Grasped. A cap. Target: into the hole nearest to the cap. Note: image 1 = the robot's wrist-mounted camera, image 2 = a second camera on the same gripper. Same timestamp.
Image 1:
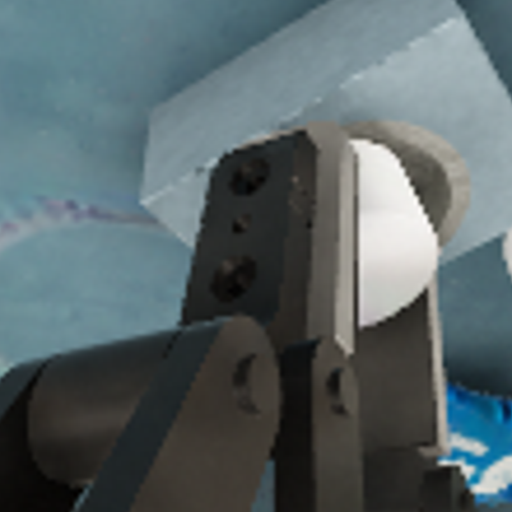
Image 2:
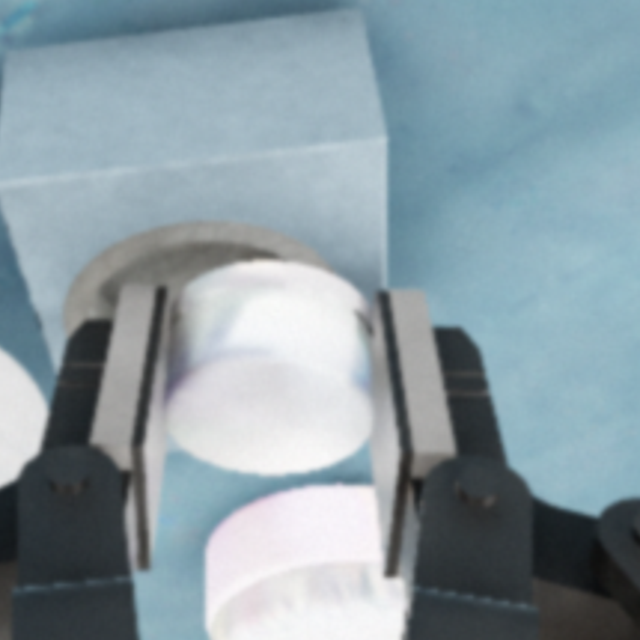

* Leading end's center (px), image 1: (329, 198)
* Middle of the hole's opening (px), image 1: (365, 209)
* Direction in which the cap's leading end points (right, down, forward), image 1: [-0.24, -0.62, 0.75]
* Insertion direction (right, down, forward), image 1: [-0.16, -0.57, 0.80]
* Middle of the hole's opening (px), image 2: (205, 320)
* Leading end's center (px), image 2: (271, 319)
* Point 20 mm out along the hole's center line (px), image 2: (210, 425)
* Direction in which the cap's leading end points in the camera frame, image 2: [0.07, -0.80, 0.60]
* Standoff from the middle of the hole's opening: 3 mm
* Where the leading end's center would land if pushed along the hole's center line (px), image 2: (269, 302)
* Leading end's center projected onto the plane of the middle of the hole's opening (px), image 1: (327, 185)

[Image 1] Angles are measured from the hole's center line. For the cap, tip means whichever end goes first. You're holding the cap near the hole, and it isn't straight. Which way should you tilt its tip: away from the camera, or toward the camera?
away

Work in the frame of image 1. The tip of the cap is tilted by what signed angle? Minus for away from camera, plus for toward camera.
+5°

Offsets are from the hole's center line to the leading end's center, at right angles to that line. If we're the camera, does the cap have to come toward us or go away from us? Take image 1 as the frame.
away from us

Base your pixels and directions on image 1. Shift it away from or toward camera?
Away

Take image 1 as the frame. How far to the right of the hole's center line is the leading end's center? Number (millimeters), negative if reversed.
-6

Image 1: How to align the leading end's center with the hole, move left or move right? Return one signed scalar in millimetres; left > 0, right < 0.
-6

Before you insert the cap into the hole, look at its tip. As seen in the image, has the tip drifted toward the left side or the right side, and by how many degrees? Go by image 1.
The left side, 4 degrees

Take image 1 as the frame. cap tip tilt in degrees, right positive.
-4

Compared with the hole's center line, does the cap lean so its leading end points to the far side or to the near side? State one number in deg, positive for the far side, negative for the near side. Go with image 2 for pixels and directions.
-2
